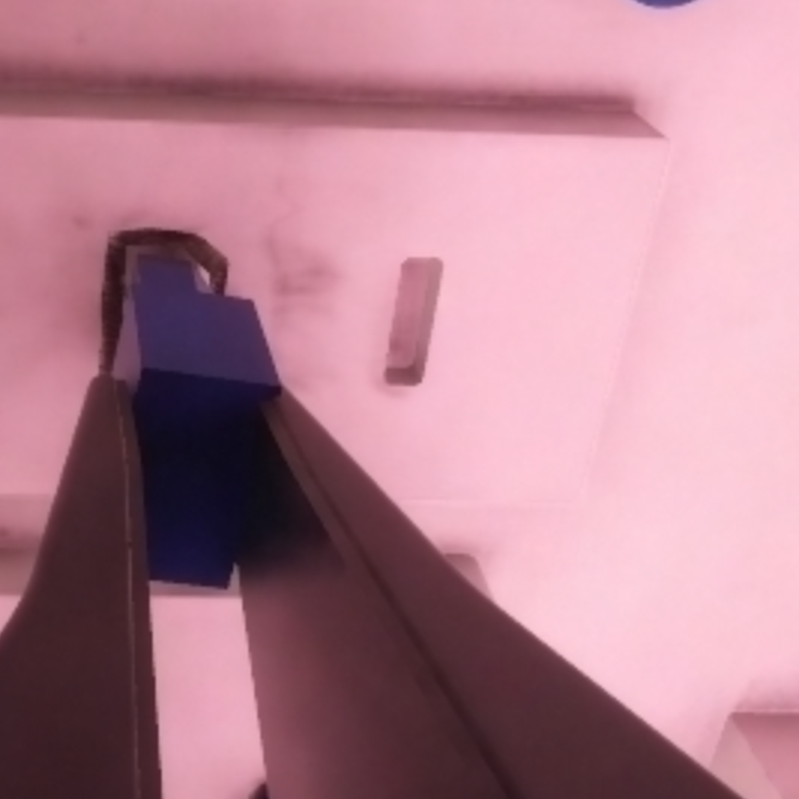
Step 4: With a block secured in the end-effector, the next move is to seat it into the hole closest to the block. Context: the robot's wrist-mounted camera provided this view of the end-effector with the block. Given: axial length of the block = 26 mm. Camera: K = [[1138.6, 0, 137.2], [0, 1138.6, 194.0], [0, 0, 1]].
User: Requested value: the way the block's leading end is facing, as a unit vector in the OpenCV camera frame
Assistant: [-0.06, -0.37, 0.93]
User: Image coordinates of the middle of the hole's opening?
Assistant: (165, 317)
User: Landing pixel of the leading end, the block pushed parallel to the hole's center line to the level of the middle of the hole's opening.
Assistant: (158, 293)
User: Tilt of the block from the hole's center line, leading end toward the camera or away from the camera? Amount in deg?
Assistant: away, 2°
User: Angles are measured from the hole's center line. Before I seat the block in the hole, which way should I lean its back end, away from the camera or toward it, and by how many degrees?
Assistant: Away from the camera, by 2 degrees.
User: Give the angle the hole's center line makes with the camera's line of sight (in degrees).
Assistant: 31°
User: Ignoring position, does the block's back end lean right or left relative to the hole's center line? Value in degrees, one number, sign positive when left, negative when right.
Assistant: -1
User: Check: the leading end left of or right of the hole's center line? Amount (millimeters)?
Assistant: 0 mm
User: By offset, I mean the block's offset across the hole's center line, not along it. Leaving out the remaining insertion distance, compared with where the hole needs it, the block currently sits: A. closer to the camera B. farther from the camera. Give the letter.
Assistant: A
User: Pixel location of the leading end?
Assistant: (162, 332)
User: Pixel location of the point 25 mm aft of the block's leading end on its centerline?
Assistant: (185, 473)
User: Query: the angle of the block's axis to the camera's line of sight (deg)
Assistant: 29°
